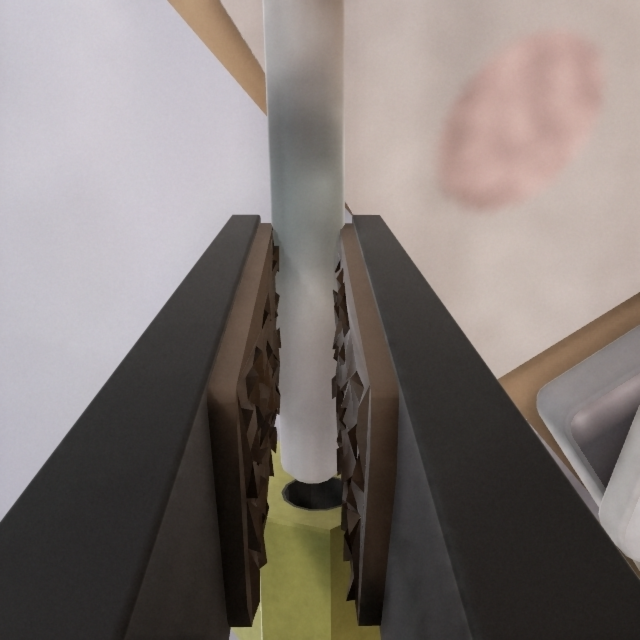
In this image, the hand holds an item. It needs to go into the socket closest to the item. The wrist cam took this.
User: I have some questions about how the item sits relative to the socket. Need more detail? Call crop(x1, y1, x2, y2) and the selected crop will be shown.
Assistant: crop(140, 200, 490, 550)
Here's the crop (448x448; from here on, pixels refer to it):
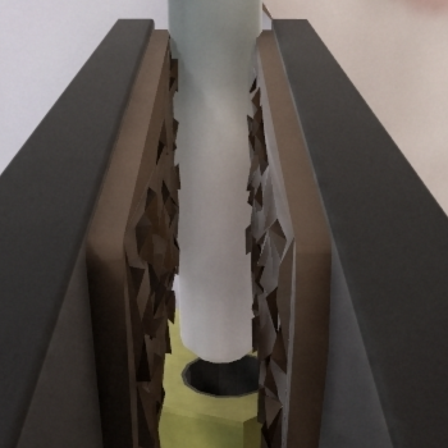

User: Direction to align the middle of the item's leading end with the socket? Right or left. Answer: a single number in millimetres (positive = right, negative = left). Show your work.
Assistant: Leading end at (221, 348), socket at (227, 373)
Gap along the axis ≈ 3.5 mm
Pushed straight in, it lands at (221, 374)
Its miss has a component of 6.0 px left
Scale that way ≈ 7.87 px/mm
Offset = 6.0 / 7.87 = 0.8 mm
Final answer: 0.8

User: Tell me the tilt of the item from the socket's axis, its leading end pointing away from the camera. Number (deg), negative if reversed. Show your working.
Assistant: Leading end at (221, 348)
30 mm back along its center line: (216, 117)
If it were straight, that would be at (218, 112)
The difference has a component of 3.8 px towards the camera
At about 1.08 px/mm, that's 3.8 / 1.08 = 3.5 mm
Its rear end leans asin(3.5 / 30) = 7° that way, so its leading end points away from the camera
Final answer: 7
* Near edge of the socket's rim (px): (228, 396)
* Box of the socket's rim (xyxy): [185, 353, 270, 395]
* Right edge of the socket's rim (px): (271, 372)
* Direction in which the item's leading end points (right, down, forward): [0.01, 0.96, 0.29]
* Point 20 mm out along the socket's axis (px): (226, 221)
